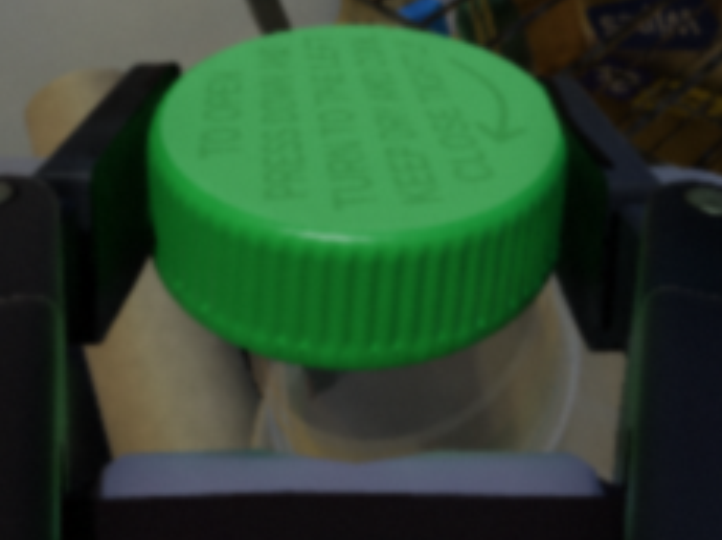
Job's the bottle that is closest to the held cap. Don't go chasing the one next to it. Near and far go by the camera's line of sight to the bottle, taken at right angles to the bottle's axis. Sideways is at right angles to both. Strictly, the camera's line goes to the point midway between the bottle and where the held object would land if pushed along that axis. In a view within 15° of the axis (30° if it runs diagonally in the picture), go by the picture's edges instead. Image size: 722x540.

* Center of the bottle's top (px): (394, 285)
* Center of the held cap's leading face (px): (360, 201)
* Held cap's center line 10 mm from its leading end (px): (363, 143)
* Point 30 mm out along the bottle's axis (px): (340, 152)
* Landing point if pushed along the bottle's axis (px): (395, 287)
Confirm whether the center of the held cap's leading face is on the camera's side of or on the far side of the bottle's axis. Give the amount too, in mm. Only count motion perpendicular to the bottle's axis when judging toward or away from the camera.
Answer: 0.6 mm to the camera's side
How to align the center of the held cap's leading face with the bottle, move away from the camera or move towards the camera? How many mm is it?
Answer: 0.6 mm away
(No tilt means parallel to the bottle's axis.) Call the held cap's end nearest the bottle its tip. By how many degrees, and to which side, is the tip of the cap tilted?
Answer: 20° to the left
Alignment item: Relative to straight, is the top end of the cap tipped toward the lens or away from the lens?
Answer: The top end is tipped 3° away from the lens.
